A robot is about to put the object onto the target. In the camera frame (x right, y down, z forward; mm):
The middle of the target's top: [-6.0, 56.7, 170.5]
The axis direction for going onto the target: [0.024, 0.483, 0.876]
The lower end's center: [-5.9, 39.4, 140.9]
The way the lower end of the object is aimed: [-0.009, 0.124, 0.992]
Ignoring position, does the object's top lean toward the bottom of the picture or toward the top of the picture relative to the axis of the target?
Down
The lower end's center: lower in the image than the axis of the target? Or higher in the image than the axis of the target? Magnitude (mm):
Higher, 0.9 mm
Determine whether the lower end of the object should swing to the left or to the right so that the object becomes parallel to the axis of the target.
Right
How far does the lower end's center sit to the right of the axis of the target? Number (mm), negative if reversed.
0.9
